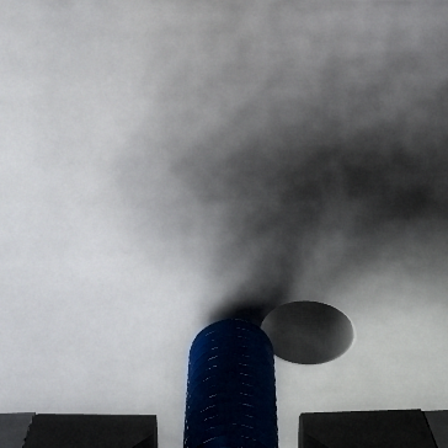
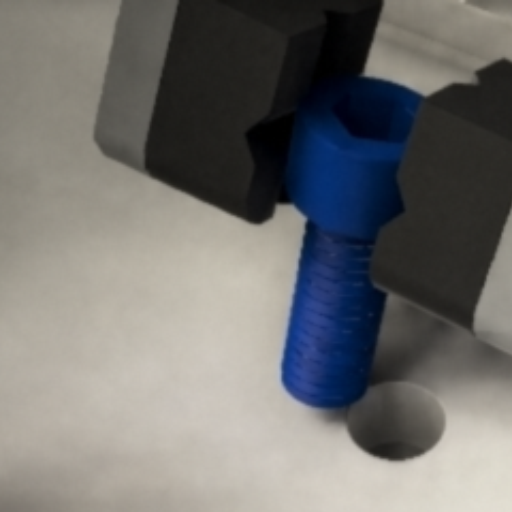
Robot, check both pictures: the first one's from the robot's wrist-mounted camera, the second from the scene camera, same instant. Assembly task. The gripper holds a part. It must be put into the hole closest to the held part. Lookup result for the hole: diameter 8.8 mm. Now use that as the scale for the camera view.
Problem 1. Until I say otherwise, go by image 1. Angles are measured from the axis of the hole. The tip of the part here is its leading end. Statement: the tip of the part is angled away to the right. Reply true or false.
false

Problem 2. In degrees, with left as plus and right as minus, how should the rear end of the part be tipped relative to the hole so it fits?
+3°

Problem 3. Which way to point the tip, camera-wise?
Toward the camera.

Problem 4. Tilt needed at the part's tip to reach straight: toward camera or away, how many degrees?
Toward, 15°

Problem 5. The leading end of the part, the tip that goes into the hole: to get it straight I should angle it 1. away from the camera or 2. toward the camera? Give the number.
2

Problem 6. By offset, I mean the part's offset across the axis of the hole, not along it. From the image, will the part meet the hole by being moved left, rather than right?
No

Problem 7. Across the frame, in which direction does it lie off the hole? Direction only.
left

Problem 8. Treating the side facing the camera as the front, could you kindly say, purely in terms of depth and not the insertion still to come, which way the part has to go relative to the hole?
Toward the front
